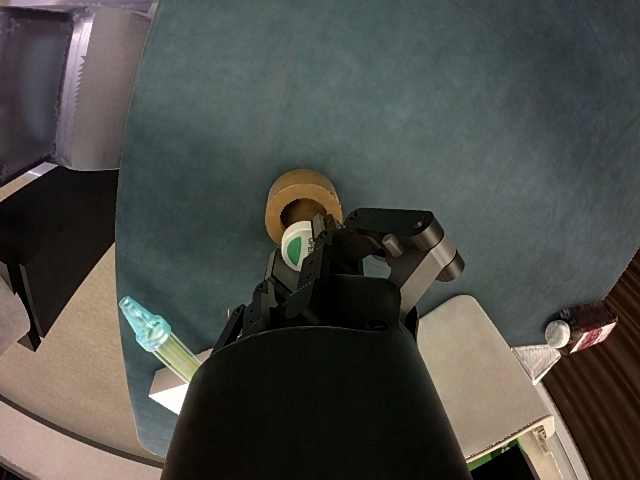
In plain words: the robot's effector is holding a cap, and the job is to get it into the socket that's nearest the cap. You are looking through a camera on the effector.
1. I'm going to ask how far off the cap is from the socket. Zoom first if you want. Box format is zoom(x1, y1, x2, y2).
zoom(240, 170, 360, 290)
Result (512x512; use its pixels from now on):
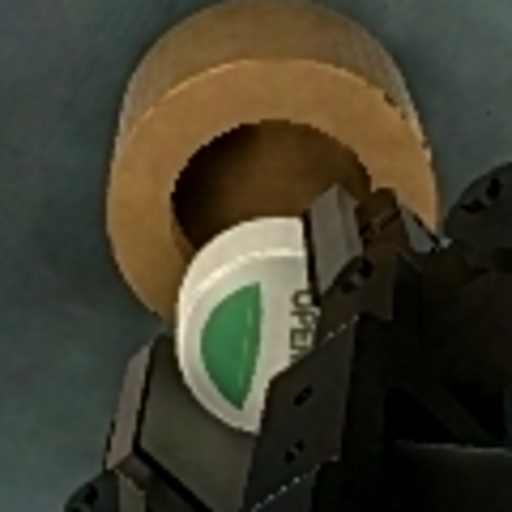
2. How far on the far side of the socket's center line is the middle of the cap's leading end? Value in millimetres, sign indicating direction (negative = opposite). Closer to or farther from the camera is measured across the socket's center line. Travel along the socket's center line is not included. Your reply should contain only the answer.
14.3
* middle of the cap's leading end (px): (277, 310)
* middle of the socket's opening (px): (273, 216)
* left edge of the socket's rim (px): (170, 225)
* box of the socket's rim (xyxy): [169, 120, 377, 305]
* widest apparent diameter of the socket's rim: 208 px
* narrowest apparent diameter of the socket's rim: 184 px
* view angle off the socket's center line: 27°
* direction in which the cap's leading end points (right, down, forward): [-0.07, -0.39, 0.92]
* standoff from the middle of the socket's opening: 4.2 mm
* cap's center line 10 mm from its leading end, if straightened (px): (280, 344)
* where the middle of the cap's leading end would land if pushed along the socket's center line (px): (276, 296)
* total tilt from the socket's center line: 8°
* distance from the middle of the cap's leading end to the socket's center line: 14.4 mm
